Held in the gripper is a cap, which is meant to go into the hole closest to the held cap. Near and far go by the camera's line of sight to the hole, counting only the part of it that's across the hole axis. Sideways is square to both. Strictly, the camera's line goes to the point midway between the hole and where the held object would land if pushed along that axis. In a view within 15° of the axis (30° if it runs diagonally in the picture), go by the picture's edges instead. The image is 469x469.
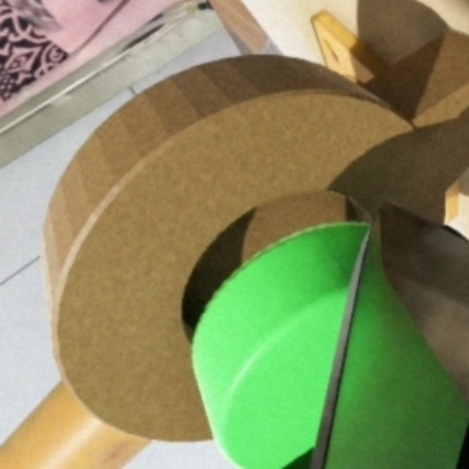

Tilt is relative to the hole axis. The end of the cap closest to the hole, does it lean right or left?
It leans right.
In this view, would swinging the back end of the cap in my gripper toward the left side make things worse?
Yes
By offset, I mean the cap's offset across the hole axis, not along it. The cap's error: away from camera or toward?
Toward the camera.
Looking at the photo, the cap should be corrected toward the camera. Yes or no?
No
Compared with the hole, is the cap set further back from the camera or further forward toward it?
Further forward
